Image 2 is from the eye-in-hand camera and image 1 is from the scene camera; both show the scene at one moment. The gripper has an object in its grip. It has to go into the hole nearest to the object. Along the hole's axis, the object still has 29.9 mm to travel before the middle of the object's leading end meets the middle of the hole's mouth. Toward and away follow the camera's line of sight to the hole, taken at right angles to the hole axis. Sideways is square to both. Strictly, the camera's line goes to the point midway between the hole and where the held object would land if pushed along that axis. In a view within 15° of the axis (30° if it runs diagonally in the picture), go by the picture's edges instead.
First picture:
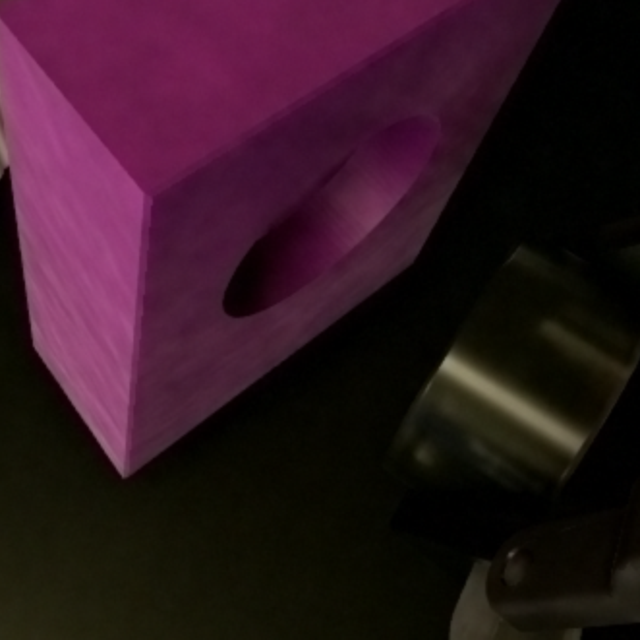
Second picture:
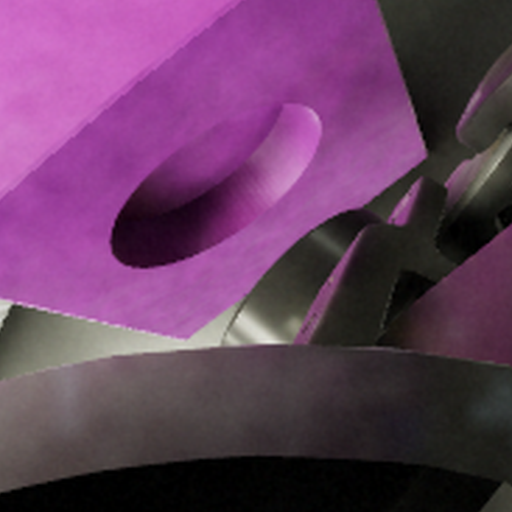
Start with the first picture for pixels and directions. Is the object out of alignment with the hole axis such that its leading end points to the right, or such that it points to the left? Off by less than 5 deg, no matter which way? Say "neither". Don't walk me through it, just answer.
Left
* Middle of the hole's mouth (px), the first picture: (334, 219)
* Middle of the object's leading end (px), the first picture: (455, 346)
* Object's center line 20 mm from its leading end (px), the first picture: (567, 420)
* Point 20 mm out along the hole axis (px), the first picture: (412, 302)
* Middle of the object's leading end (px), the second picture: (299, 302)
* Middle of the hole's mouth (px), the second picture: (219, 191)
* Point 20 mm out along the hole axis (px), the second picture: (270, 265)
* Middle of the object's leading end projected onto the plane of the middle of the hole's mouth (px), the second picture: (221, 190)
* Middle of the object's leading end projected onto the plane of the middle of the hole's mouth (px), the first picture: (336, 219)
